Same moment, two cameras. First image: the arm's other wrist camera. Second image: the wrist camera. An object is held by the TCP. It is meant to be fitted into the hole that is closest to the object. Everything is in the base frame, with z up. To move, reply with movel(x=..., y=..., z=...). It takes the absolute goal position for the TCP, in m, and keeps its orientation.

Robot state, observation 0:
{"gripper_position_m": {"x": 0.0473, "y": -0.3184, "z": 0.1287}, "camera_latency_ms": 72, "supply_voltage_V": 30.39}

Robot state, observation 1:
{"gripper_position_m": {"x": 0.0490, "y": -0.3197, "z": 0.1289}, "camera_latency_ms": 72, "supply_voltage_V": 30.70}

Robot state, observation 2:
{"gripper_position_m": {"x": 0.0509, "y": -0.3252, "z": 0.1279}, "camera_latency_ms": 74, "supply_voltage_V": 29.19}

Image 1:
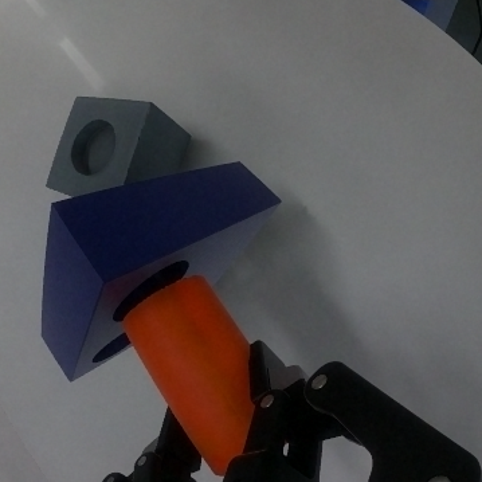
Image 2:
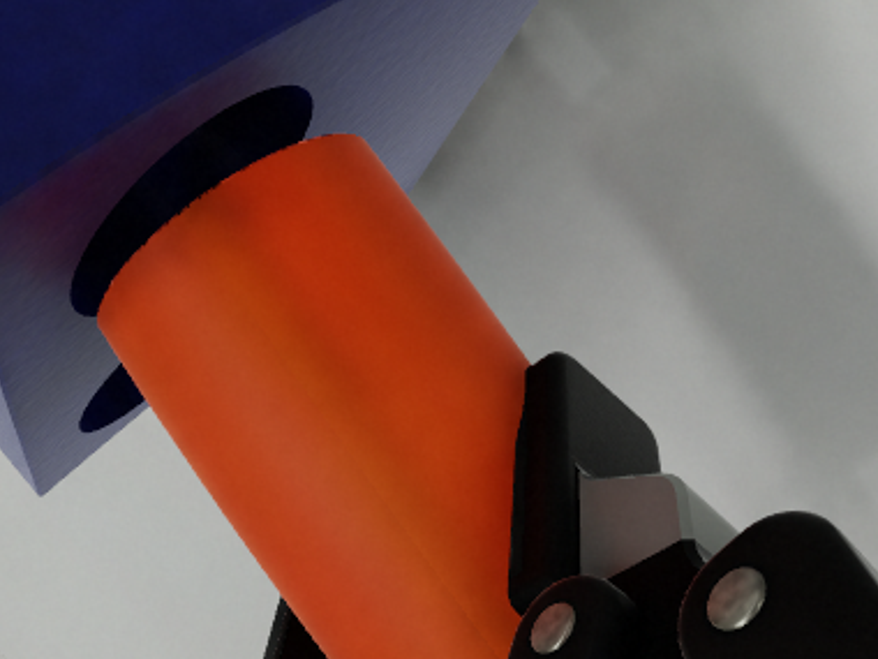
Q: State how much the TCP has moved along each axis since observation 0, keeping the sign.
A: {"x": 0.0036, "y": -0.0068, "z": -0.0008}

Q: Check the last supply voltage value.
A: 29.19 V

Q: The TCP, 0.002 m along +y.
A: movel(x=0.0509, y=-0.3232, z=0.1279)
